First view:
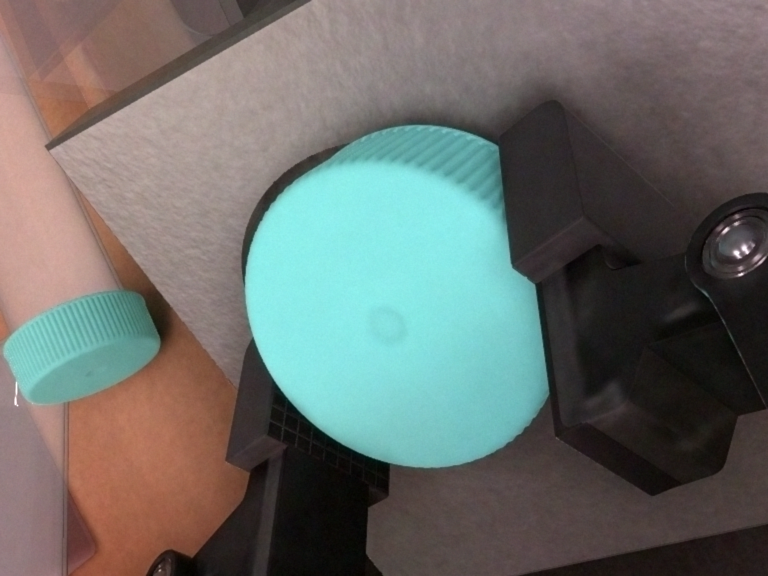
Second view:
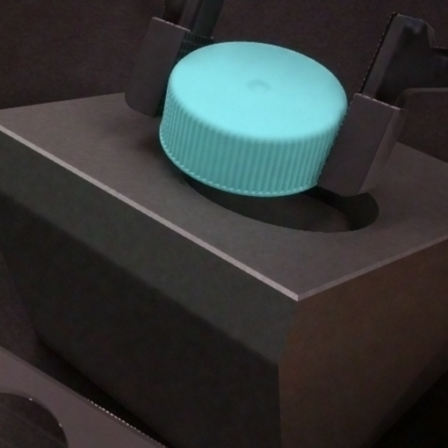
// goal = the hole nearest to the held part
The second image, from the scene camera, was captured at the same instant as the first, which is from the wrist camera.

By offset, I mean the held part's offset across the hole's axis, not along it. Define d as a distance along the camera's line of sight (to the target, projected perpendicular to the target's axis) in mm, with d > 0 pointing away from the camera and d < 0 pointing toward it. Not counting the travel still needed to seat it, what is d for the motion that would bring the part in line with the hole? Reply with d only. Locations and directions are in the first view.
7.4
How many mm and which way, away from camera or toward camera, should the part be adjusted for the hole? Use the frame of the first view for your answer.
7.4 mm away from the camera.
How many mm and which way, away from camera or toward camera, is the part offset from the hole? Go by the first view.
7.4 mm toward the camera.
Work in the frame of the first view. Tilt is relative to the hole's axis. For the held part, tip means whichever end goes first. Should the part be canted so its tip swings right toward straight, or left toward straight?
Left
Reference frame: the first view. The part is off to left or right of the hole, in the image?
Right
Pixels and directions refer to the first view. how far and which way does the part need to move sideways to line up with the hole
3.6 mm left
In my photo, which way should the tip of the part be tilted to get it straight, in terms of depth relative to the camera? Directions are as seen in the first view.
Toward the camera
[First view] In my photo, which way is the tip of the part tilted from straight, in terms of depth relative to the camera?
Away from the camera
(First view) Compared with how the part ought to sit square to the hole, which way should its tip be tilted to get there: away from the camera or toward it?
Toward it
